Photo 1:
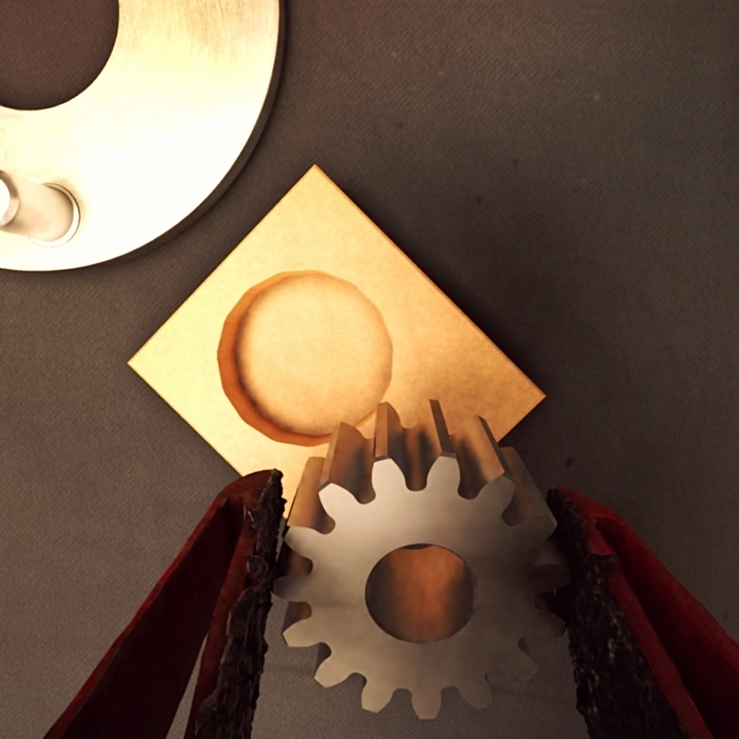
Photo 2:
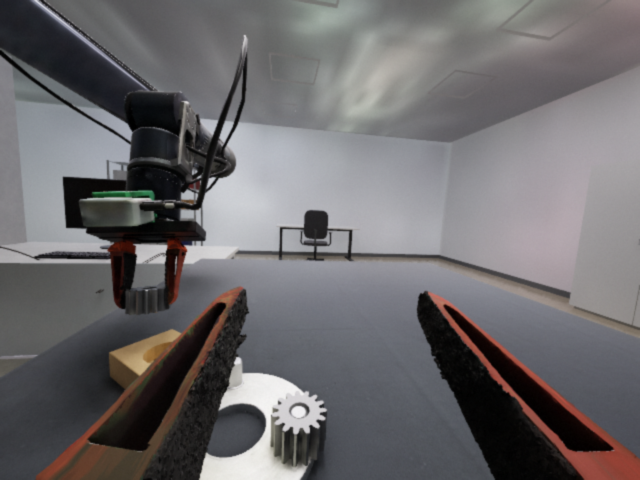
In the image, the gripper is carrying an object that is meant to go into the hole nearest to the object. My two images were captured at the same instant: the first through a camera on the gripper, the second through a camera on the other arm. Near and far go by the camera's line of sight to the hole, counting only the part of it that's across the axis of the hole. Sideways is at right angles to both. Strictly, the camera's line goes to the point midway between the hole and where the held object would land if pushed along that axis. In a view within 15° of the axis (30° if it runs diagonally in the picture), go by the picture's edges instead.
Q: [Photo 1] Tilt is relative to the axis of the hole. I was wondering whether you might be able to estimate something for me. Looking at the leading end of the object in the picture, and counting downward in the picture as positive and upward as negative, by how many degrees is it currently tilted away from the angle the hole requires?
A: -9°
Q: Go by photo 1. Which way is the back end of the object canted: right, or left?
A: It's canted right.
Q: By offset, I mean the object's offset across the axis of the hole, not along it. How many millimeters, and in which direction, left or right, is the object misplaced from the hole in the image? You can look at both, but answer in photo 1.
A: 25.6 mm, right
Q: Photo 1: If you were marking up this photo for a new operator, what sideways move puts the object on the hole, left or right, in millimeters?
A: Left, 25.6 mm
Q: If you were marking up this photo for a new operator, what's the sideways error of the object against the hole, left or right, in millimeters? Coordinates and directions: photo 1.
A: Right, 25.6 mm
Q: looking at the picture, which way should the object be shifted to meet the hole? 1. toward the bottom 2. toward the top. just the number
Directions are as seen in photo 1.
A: 2
